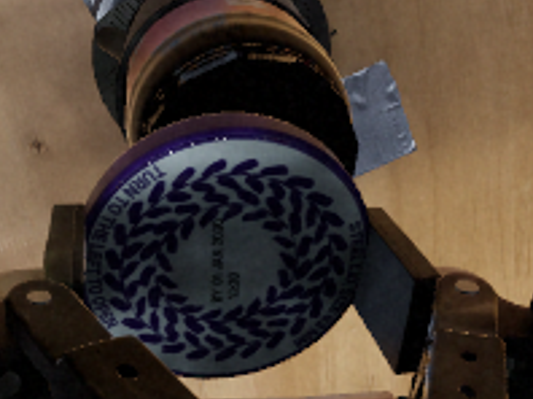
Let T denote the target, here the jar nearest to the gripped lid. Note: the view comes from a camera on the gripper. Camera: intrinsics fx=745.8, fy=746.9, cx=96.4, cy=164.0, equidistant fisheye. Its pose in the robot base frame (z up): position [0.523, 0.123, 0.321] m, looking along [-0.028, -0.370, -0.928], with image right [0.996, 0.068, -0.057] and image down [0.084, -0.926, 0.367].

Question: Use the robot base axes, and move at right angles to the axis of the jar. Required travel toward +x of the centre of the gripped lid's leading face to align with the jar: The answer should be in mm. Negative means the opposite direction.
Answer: 11.6

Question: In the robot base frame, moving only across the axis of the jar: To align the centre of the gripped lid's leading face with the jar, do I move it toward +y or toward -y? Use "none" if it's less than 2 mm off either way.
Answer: +y

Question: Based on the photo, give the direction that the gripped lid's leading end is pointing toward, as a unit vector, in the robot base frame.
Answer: [-0.07, 0.08, -0.99]

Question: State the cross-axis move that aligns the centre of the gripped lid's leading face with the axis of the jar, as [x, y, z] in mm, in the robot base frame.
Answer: [11.6, 6.3, 0.0]

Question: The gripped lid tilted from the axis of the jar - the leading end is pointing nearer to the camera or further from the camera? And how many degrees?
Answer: Nearer, 6°

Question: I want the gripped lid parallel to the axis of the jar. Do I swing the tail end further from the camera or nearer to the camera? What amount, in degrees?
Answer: Nearer, 6°

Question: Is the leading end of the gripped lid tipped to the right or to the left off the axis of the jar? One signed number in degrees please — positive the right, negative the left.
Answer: -2

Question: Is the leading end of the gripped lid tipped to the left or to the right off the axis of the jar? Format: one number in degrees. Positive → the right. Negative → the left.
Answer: -2
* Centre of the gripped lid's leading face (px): [220, 244]
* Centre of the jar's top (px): [253, 164]
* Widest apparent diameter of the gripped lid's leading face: 285 px
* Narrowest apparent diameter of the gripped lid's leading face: 238 px
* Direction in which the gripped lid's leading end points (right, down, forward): [-0.01, -0.45, 0.89]
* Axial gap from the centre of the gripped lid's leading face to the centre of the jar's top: 36.8 mm
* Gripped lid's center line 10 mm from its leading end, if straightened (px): [225, 266]
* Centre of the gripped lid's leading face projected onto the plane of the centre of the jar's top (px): [208, 182]
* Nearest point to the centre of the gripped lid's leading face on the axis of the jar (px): [275, 224]
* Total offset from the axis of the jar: 13.2 mm
